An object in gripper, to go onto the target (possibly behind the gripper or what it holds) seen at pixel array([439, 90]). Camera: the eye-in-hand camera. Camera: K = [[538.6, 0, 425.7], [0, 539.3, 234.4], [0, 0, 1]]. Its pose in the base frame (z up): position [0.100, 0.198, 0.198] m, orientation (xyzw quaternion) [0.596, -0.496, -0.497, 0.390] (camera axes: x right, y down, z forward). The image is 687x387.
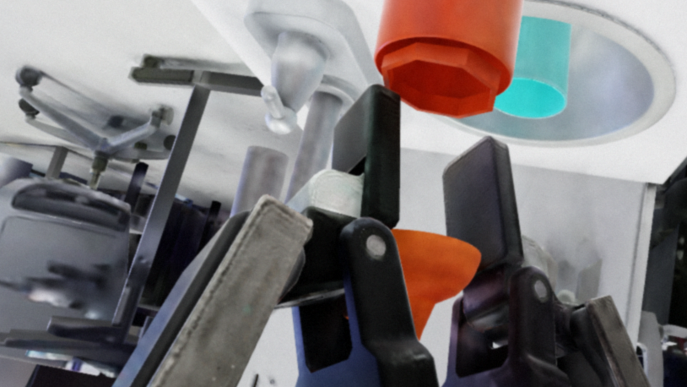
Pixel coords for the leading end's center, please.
(411, 248)
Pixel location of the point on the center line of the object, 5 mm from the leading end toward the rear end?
(408, 268)
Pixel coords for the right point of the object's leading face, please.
(480, 257)
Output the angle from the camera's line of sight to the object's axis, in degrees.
74
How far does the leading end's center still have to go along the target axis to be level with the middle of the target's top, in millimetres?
37.3 mm
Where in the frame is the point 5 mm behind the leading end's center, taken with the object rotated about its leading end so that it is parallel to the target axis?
(407, 268)
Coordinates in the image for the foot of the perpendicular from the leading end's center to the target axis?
(406, 238)
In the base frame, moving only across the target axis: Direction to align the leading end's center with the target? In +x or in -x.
+x
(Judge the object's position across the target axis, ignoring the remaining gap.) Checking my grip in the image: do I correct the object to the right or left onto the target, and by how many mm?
Left, 1.7 mm
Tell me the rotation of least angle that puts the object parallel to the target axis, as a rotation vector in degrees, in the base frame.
[-6, -6, 0]
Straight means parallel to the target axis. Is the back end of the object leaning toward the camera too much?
Yes
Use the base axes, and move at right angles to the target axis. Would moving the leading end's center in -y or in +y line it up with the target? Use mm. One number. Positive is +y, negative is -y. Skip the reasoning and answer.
1.0
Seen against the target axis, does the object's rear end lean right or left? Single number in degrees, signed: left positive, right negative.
-5
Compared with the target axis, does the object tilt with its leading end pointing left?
yes
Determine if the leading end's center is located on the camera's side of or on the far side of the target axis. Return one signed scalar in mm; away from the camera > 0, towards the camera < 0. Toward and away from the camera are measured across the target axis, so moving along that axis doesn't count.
12.6
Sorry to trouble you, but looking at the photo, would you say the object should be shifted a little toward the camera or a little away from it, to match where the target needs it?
toward
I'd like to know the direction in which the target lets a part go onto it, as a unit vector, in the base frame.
[0.00, 0.00, -1.00]
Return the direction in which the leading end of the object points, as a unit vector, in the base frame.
[-0.10, 0.10, -0.99]
